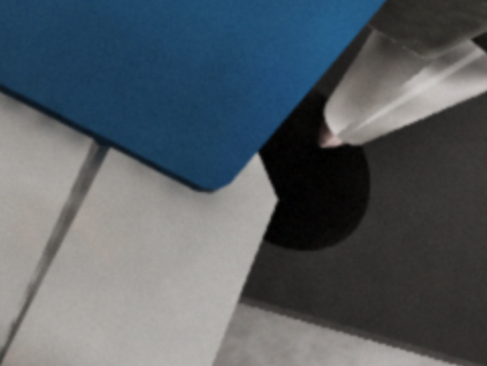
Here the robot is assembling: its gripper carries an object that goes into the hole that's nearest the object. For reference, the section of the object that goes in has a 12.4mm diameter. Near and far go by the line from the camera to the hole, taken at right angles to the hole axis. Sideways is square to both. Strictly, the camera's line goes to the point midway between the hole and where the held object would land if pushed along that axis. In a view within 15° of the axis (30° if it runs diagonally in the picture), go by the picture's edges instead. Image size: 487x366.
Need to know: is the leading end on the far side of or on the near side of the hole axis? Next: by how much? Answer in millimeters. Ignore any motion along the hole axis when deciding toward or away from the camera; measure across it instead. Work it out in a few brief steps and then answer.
Leading end at (321, 142), hole at (285, 159)
Gap along the axis ≈ 7.2 mm
Pushed straight in, it lands at (266, 188)
Its miss has a component of 33.4 px to the near side
Scale that way ≈ 11.44 px/mm
Offset = 33.4 / 11.44 = 2.9 mm
Final answer: 2.9 mm to the near side
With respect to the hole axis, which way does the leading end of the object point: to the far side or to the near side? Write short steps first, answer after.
Leading end at (321, 142)
10 mm back along its center line: (414, 64)
If it were straight, that would be at (409, 68)
The difference has a component of 6.9 px to the far side
At about 12.12 px/mm, that's 6.9 / 12.12 = 0.6 mm
Its tail end leans asin(0.6 / 10) = 3° that way, so its leading end points to the near side
Final answer: Near side
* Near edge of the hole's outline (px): (225, 209)
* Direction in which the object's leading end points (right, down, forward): [-0.44, 0.47, 0.77]
